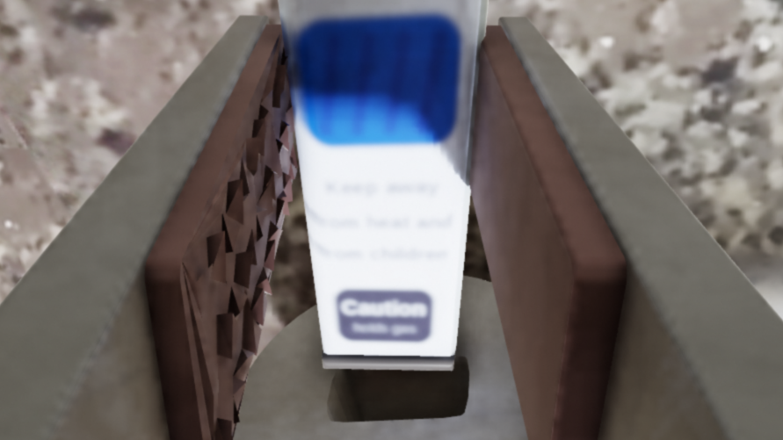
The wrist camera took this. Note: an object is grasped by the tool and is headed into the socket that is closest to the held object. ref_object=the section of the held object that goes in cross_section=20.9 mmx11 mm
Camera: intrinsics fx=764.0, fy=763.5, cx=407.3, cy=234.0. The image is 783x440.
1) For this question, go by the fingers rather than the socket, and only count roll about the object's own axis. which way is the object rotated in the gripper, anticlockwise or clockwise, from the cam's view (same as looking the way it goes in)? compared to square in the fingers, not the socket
clockwise
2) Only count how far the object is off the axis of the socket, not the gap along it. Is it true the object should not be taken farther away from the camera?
Yes
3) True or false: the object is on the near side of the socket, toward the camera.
False
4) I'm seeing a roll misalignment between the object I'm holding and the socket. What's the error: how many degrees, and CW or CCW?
6° CCW
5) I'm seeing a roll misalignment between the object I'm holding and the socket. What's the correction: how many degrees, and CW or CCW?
6° CW
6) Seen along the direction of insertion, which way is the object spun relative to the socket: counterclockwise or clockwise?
It's spun counterclockwise.
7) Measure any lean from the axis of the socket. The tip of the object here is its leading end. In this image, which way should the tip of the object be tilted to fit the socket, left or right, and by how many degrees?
Right, 12 degrees
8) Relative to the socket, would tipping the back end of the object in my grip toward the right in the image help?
No
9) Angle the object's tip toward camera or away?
toward
